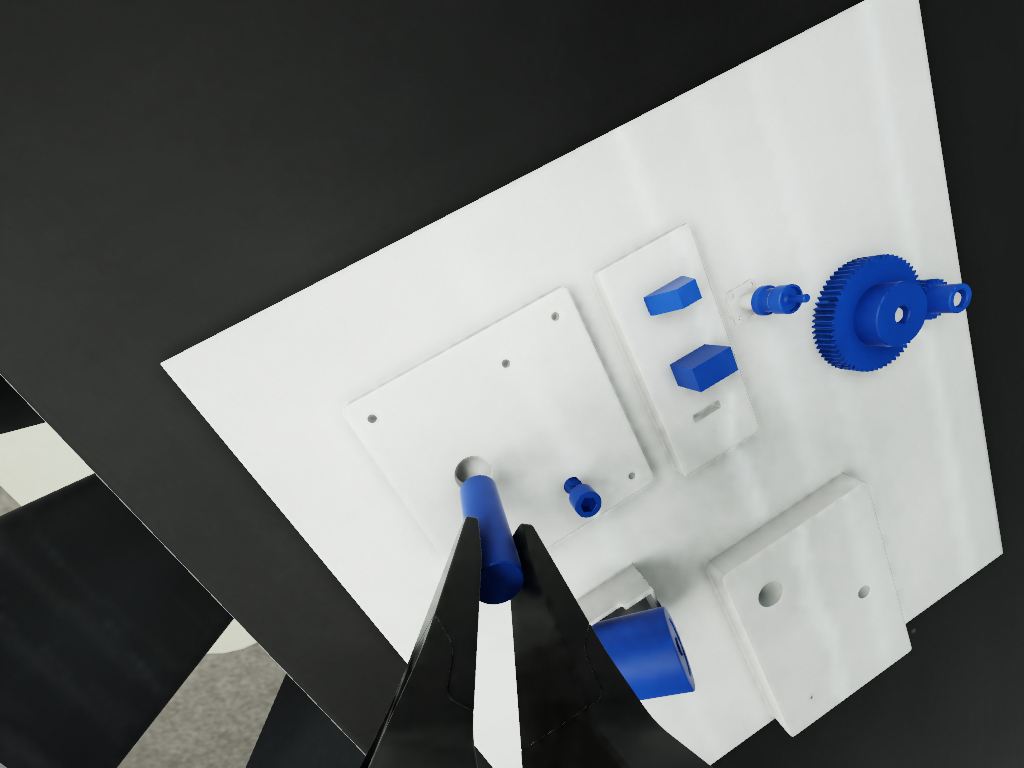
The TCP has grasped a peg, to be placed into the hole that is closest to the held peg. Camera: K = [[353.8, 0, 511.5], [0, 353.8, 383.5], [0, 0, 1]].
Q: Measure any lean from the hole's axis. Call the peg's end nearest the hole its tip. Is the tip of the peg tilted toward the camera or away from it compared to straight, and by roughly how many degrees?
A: Toward the camera, 6°
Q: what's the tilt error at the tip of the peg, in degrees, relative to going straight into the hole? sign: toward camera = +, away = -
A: +6°
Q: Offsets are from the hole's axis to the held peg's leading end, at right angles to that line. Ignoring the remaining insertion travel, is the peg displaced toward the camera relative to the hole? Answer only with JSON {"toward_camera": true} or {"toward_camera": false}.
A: {"toward_camera": false}
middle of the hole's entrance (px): [473, 474]
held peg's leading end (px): [478, 491]
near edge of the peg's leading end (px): [474, 475]
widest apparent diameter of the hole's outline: 38 px
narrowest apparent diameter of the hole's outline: 34 px
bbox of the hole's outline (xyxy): [454, 456, 492, 491]
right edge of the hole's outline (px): [492, 469]
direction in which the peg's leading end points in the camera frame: [-0.21, -0.28, 0.94]
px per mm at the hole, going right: 2.2
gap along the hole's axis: 12.3 mm
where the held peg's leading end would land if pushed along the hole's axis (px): [475, 478]
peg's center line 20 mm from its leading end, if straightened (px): [484, 516]
